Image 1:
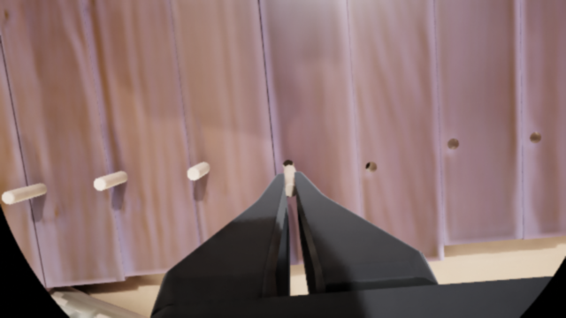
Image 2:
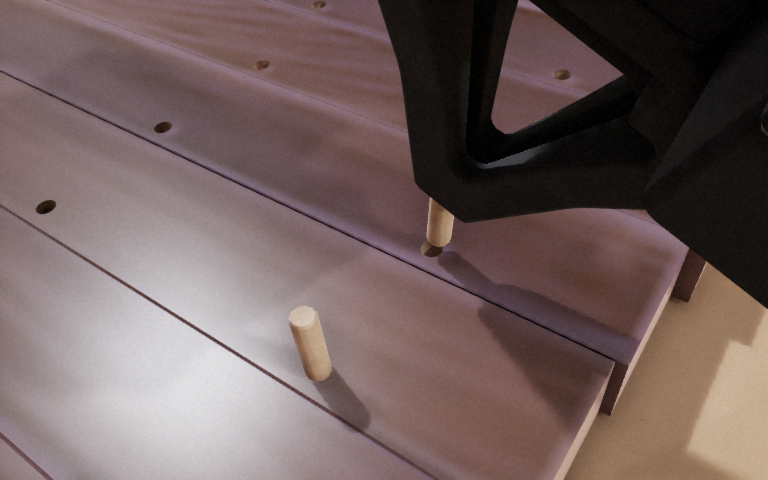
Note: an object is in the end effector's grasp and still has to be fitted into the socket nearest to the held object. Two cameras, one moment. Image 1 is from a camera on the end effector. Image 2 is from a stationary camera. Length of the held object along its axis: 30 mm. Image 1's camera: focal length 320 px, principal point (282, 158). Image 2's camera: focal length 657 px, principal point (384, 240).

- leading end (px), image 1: (289, 170)
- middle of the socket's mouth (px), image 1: (288, 165)
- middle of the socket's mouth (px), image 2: (431, 248)
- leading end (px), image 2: (438, 238)
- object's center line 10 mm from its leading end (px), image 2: (441, 211)
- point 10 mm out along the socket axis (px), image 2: (430, 219)
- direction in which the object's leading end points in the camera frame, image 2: [0.00, 0.61, 0.80]
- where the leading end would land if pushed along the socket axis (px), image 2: (438, 250)
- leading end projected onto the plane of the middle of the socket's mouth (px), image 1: (289, 169)
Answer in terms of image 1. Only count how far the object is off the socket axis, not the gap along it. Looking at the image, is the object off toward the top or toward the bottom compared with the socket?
It's off toward the bottom of the image.
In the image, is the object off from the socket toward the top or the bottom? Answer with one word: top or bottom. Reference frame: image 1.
bottom
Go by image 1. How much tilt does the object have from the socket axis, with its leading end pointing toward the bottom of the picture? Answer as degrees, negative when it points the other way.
-7
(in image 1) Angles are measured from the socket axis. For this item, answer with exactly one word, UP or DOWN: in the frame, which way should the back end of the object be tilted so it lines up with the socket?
UP
